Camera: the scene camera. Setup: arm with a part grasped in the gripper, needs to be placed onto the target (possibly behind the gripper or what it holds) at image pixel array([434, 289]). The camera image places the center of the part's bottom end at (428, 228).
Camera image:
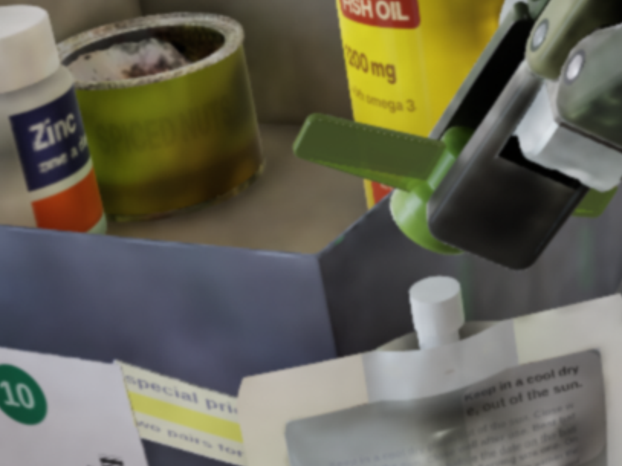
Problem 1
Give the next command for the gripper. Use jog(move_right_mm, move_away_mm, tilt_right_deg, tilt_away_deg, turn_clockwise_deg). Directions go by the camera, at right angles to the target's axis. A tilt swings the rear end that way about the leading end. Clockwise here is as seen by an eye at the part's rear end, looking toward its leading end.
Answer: jog(-0.6, -0.1, -32, 13, 0)
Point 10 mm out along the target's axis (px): (428, 243)
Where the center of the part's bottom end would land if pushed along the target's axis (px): (437, 288)
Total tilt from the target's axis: 34.5 deg
